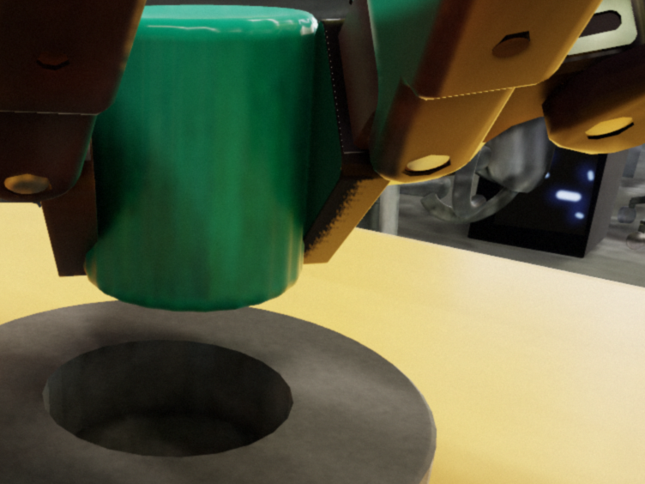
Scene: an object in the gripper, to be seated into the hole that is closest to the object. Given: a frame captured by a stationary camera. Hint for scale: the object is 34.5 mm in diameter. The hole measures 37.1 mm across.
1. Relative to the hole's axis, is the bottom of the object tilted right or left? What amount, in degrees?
1° right
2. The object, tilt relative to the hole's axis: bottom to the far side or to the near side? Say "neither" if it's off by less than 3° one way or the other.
neither
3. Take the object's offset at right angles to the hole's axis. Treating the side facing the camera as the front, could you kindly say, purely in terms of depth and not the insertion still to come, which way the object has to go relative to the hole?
Toward the front
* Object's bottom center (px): [192, 273]
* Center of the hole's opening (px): [167, 390]
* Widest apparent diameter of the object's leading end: 217 px
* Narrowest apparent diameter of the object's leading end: 77 px
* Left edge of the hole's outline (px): [43, 386]
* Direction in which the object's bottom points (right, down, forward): [0.00, 0.88, 0.47]
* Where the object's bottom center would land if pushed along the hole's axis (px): [189, 347]
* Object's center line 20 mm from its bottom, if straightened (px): [196, 145]
